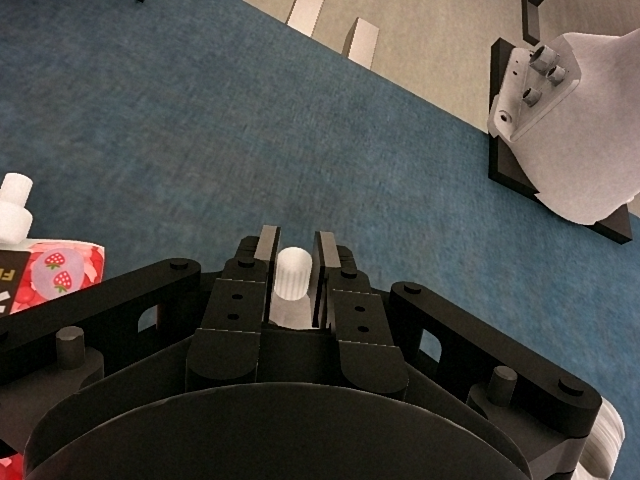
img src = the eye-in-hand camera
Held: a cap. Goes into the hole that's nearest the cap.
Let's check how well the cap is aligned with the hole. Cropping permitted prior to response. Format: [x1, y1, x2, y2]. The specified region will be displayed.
[230, 220, 370, 360]
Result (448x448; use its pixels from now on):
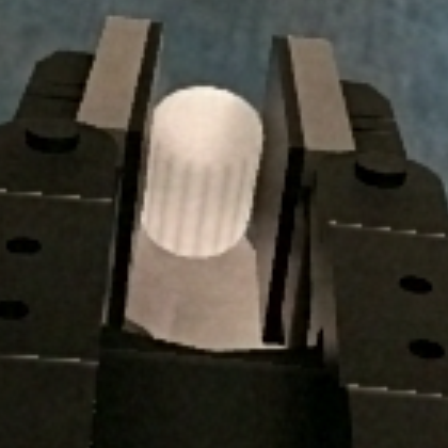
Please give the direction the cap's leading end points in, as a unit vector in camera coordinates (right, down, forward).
[-0.14, 0.72, 0.68]
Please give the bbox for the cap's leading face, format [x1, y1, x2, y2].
[139, 181, 246, 263]
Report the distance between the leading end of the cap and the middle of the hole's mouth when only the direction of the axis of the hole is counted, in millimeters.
19 mm
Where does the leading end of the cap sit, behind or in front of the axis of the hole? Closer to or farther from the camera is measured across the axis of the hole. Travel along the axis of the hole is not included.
In front
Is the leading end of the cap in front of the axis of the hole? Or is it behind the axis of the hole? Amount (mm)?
In front, 1 mm
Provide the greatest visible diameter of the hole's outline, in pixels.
137 px
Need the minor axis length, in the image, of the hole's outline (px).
100 px
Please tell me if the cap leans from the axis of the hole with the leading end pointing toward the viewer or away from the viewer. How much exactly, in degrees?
Away, 6°
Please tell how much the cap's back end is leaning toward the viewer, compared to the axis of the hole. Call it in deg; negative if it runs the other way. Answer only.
6
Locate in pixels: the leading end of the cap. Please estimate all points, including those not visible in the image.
(193, 221)
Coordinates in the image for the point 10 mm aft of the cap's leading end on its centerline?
(201, 168)
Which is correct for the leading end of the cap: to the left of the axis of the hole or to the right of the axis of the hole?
Right
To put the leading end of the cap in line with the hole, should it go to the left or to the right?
Left
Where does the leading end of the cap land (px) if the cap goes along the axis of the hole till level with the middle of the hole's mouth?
(175, 324)
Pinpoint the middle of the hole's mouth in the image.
(107, 307)
